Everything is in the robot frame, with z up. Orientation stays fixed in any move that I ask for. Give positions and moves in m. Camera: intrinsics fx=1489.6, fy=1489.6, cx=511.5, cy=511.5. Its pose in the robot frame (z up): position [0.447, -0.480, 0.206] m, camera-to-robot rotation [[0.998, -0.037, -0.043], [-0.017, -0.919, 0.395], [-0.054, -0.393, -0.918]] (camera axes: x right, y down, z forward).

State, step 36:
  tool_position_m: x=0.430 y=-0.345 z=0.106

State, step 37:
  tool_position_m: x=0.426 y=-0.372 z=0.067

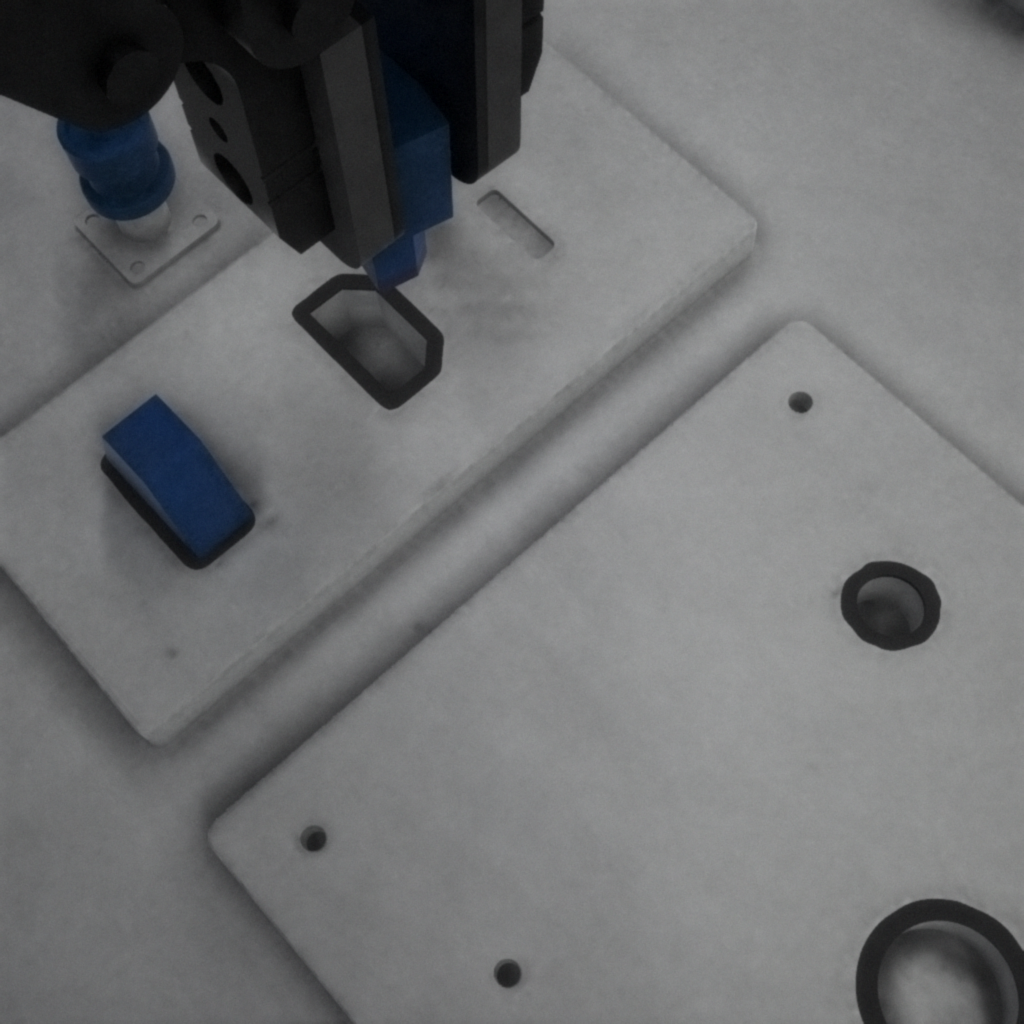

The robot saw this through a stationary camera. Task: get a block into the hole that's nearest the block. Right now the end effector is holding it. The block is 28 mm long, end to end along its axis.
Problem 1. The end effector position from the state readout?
x=0.426 y=-0.372 z=0.067

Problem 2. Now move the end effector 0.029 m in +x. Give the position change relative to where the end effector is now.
x=0.029 y=0.000 z=0.000

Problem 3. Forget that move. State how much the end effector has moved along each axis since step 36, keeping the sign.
x=-0.004 y=-0.027 z=-0.039

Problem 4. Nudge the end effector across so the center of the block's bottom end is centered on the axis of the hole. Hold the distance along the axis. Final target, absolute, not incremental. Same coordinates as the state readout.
x=0.422 y=-0.371 z=0.067
